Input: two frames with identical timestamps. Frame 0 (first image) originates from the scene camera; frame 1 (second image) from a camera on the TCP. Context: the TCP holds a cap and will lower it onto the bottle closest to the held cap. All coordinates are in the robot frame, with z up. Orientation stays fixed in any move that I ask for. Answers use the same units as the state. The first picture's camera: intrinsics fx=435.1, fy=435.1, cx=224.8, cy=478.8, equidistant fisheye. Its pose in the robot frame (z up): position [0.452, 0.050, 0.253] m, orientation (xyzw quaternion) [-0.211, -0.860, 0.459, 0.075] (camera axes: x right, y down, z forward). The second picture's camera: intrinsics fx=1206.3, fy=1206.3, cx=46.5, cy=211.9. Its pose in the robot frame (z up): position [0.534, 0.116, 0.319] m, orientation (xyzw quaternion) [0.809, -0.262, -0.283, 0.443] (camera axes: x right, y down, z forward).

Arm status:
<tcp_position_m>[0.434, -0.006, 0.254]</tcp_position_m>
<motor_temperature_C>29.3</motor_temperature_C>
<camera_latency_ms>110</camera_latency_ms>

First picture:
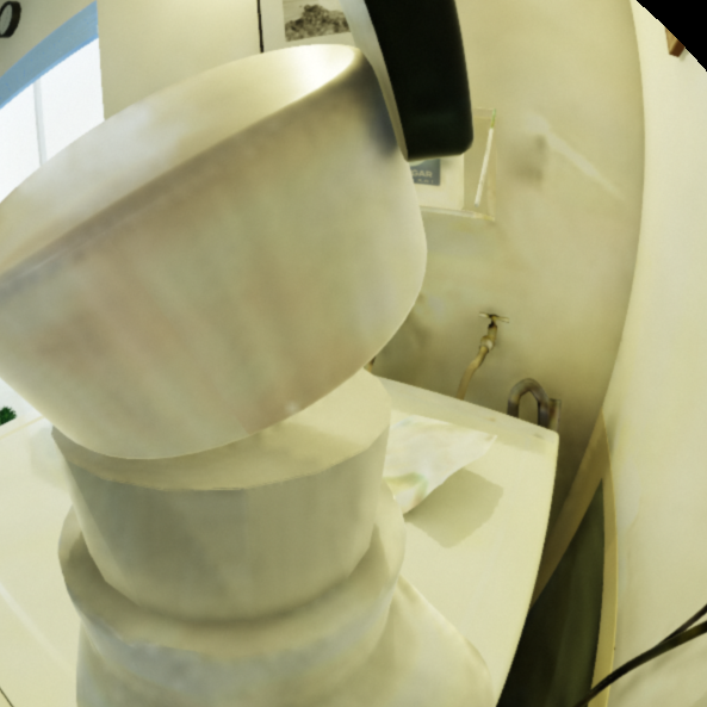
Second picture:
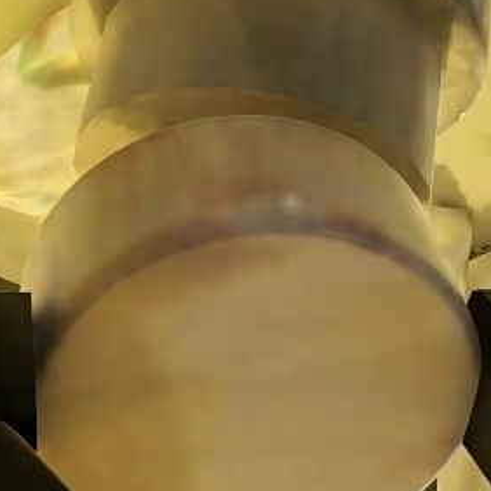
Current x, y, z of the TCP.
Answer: [0.434, -0.006, 0.254]
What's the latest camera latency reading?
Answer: 110 ms
